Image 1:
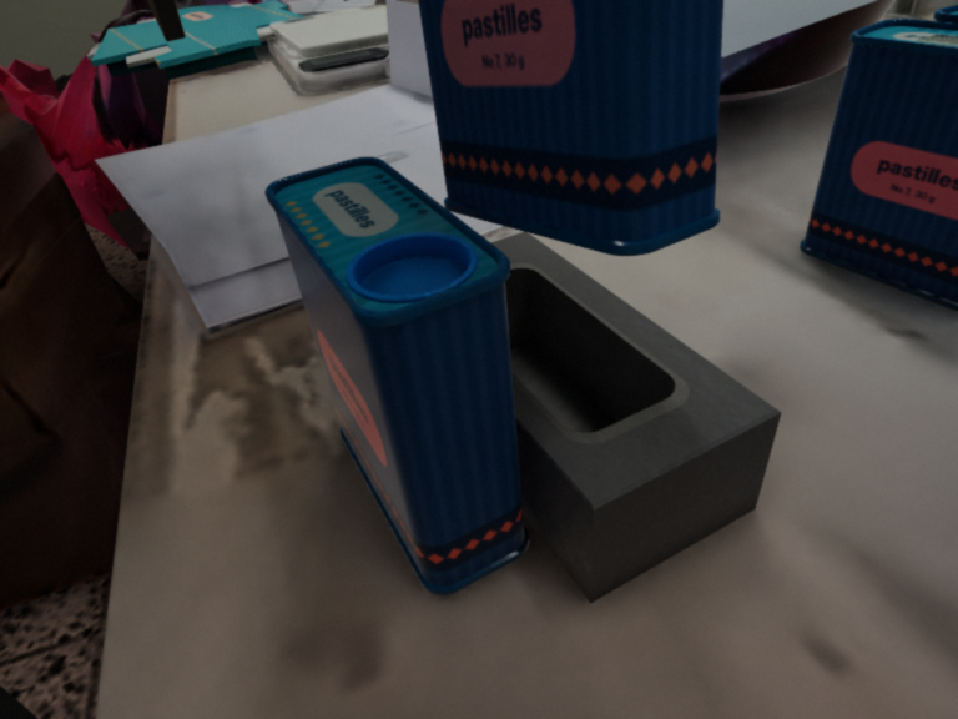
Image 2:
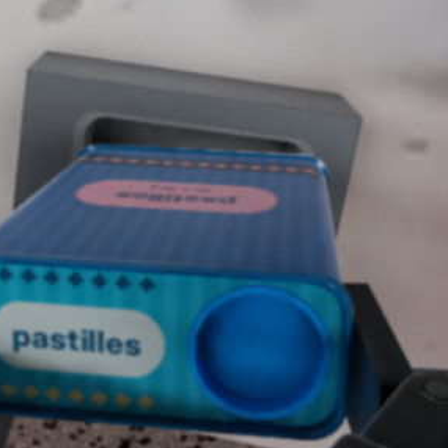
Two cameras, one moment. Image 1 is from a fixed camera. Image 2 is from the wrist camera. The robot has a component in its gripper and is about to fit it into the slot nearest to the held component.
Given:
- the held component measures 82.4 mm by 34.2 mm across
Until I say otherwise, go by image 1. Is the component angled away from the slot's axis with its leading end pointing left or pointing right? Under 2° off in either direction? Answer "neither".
right
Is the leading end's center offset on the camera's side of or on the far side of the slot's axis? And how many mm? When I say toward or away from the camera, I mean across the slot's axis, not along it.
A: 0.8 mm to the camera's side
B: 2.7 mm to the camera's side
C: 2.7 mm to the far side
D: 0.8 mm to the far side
C
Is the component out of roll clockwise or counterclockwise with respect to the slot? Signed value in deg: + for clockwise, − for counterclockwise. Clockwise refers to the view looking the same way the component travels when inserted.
-8
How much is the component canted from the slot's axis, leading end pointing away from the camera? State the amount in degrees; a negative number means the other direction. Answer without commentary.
-10
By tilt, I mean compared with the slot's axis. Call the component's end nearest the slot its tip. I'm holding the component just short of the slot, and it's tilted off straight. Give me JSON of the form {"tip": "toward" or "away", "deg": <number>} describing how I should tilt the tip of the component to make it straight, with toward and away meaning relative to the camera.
{"tip": "away", "deg": 10}
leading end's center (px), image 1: (564, 213)
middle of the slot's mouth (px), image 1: (547, 336)
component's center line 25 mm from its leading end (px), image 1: (558, 118)
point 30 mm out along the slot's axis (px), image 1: (544, 250)
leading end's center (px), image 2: (200, 199)
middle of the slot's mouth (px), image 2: (192, 174)
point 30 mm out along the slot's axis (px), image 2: (194, 204)
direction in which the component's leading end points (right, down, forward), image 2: [0.08, -0.16, 0.98]
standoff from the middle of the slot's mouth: 39.8 mm
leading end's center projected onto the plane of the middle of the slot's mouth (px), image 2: (196, 159)
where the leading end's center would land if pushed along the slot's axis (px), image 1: (565, 330)
